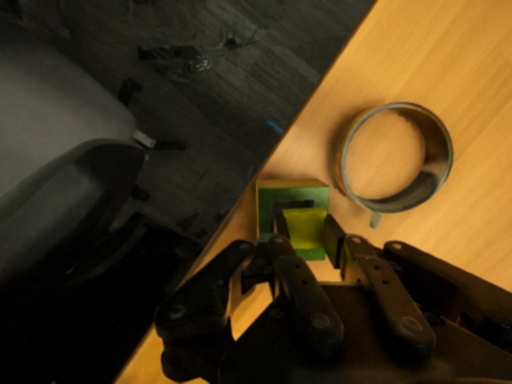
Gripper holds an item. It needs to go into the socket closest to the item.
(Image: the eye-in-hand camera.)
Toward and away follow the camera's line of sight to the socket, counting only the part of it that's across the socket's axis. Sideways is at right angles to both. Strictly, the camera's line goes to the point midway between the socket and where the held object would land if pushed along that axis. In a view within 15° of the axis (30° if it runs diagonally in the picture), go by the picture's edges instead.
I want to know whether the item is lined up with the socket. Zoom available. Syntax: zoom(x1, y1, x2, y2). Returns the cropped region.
zoom(260, 180, 370, 290)
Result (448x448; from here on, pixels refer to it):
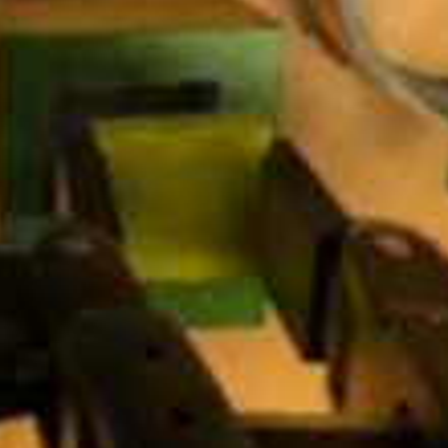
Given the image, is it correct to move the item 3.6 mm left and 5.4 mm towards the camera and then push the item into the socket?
No. Swing the item's tail end 5.5 degrees away from the camera, pivoting on its leading end. Then make that move, and slide it straight in.
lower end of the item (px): (163, 181)
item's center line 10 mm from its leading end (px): (173, 198)
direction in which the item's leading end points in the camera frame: [0.02, -0.16, 0.99]
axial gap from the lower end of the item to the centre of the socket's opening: 4.4 mm
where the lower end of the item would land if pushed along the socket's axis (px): (158, 172)
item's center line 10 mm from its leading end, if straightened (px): (176, 203)
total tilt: 5.5 degrees
